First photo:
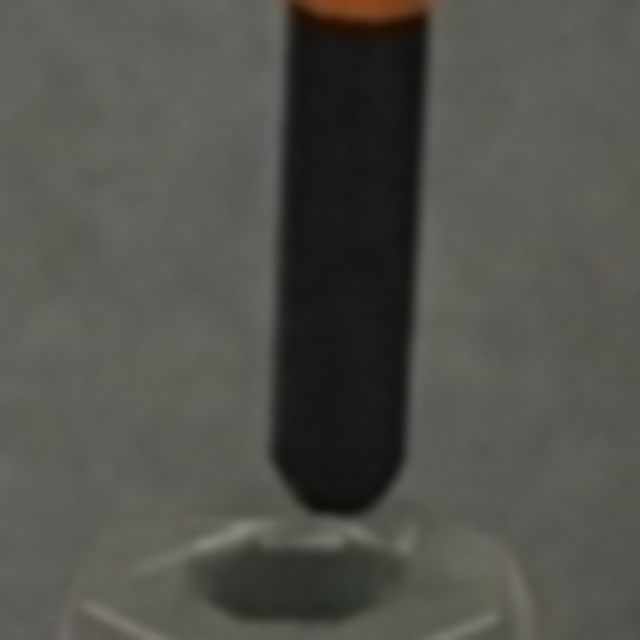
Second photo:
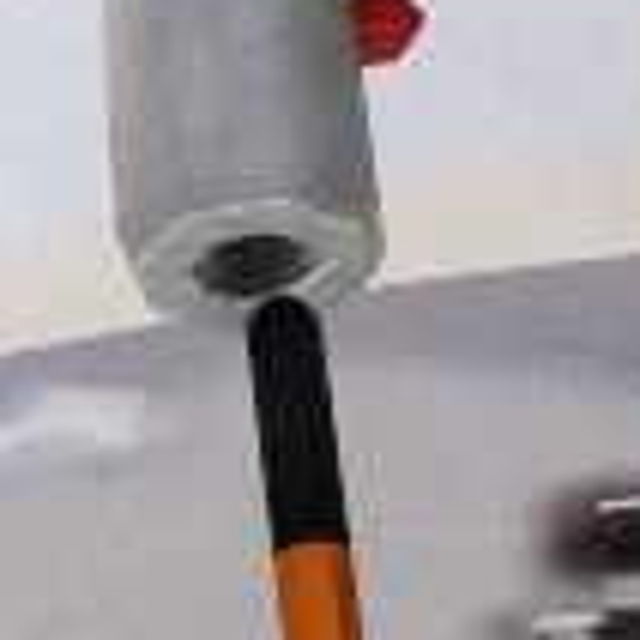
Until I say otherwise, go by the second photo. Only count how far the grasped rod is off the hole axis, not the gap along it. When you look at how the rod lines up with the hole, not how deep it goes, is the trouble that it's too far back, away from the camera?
Yes
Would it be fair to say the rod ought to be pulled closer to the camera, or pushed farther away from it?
pulled
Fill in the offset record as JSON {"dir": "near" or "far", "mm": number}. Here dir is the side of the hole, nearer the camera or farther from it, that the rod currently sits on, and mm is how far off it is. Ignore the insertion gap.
{"dir": "far", "mm": 1.8}
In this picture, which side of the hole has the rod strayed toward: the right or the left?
It has strayed toward the right.
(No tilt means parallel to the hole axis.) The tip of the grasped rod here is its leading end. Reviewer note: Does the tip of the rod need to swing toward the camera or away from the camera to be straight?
The tip needs to swing 2° away from the camera.
